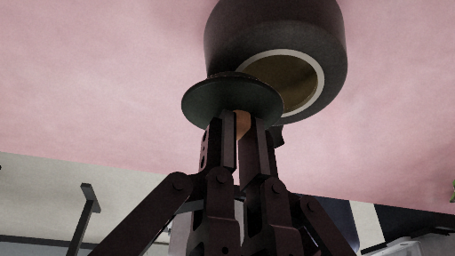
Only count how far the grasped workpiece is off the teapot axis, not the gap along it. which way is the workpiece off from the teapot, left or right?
left
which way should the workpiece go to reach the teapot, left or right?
right
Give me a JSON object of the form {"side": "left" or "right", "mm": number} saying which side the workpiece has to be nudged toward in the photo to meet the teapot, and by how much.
{"side": "right", "mm": 26.8}
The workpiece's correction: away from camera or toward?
Away from the camera.
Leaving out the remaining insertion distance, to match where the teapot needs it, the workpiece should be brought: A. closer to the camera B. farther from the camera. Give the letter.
B
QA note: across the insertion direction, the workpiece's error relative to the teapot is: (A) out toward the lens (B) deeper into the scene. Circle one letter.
A
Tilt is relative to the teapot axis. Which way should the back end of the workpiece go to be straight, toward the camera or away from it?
Toward the camera, by 9°.
